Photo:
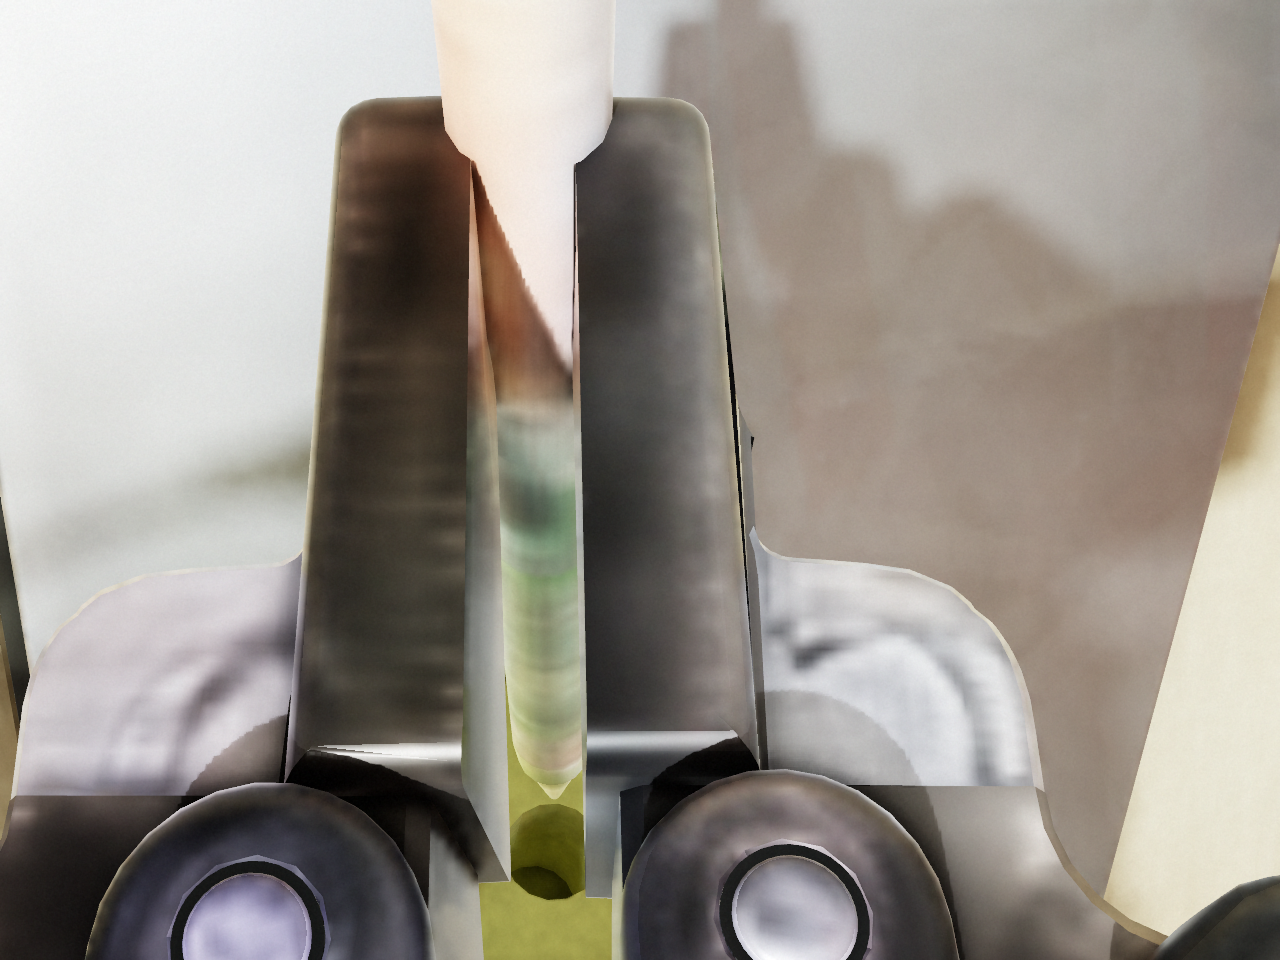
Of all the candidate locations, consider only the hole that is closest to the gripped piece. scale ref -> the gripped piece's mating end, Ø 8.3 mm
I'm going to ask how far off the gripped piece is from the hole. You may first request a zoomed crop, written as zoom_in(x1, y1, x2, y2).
zoom_in(370, 610, 720, 960)
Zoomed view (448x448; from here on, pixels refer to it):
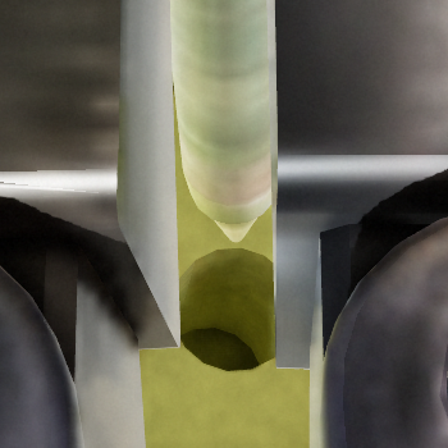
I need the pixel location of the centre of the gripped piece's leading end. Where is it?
[236, 235]
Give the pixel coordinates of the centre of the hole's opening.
[234, 308]
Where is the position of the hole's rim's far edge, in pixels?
[253, 250]
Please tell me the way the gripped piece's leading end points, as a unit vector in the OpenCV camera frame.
[-0.04, 0.50, 0.86]
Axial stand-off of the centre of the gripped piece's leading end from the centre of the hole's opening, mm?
36.5 mm
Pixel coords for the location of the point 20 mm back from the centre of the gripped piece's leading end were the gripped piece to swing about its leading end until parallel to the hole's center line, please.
[262, 154]
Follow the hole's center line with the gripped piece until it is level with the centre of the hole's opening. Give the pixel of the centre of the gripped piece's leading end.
[200, 347]
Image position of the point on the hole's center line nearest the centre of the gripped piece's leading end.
[276, 191]
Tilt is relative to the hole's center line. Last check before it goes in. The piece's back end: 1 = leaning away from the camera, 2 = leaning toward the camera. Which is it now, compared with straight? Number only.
2
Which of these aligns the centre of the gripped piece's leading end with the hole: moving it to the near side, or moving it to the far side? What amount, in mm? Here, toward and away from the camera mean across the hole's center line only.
5.2 mm to the far side
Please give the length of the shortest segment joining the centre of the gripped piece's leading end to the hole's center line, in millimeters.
5.7
